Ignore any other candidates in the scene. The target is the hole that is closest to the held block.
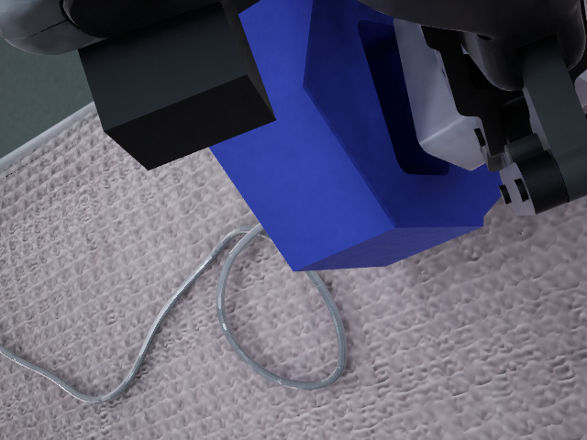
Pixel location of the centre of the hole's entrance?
(404, 98)
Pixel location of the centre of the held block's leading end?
(433, 92)
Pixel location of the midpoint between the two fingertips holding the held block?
(485, 61)
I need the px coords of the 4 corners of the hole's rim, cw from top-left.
(354, 18), (406, 28), (452, 176), (401, 173)
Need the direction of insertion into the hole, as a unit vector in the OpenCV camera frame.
[-0.72, 0.34, 0.61]
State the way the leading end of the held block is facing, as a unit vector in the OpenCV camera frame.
[-0.68, 0.42, 0.60]
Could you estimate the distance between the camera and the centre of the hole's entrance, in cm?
38.6 cm
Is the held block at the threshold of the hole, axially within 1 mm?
No
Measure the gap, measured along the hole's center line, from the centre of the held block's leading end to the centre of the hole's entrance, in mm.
9
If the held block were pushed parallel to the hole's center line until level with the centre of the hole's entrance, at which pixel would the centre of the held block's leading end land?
(411, 104)
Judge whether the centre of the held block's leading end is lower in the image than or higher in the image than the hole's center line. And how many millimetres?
3 mm lower
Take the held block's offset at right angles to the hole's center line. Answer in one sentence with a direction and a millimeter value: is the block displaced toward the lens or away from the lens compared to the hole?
It is displaced 3 mm away from the lens.
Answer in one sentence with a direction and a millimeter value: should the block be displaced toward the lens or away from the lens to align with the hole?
It should be displaced 3 mm toward the lens.
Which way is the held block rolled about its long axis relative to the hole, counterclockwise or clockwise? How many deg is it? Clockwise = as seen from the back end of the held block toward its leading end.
16° clockwise
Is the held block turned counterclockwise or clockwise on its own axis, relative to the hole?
Clockwise
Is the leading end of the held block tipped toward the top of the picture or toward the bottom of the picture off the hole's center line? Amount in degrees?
5° down
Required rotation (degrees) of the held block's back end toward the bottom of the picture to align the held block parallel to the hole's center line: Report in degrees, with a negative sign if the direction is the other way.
5
